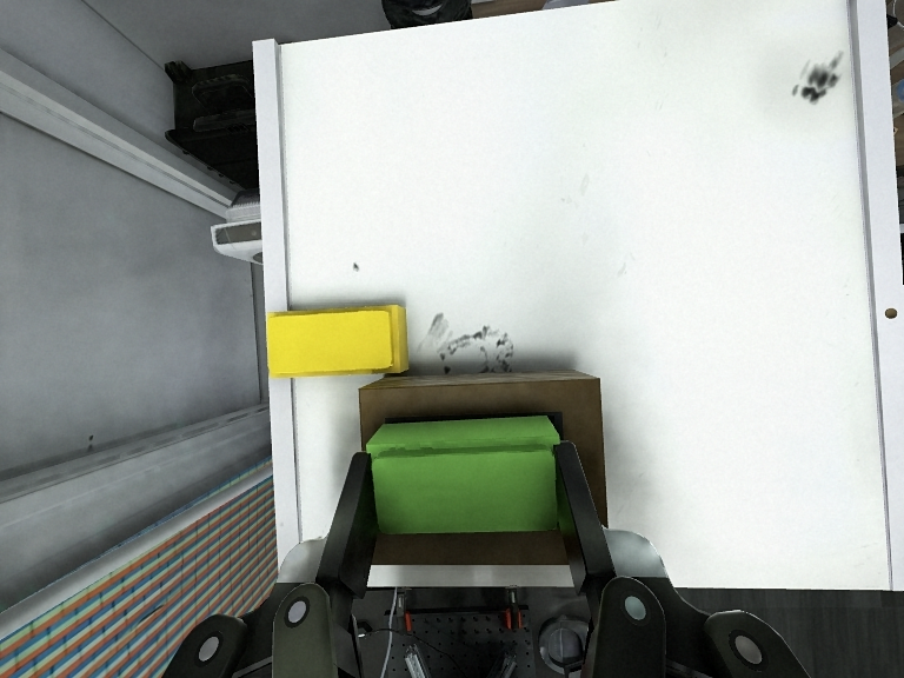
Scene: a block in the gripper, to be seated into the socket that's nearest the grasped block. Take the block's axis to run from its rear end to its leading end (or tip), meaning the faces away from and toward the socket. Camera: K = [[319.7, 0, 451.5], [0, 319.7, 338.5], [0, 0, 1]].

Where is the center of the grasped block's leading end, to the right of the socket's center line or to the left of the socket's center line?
left
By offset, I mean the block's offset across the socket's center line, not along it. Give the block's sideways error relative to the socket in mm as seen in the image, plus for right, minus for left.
-3.1 mm
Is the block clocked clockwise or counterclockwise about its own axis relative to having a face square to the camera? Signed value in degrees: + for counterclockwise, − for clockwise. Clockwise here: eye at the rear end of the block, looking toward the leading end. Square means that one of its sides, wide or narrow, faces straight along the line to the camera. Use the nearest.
9
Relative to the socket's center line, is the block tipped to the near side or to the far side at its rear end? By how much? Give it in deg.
far side, 5 degrees
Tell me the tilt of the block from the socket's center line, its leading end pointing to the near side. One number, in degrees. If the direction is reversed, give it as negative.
5
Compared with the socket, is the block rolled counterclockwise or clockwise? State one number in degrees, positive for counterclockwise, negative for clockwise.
1
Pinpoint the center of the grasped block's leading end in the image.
[466, 459]
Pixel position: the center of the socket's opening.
[474, 459]
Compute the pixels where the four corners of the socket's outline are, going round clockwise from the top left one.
[392, 421], [554, 415], [558, 498], [396, 501]
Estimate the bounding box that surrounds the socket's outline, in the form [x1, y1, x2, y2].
[392, 415, 558, 501]
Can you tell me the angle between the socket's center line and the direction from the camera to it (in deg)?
21 degrees
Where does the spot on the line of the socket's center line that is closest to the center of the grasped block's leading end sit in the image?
[474, 461]
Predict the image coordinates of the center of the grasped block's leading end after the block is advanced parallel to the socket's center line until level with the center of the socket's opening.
[466, 456]
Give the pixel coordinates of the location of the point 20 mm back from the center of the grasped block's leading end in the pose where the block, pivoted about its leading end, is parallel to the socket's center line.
[464, 482]
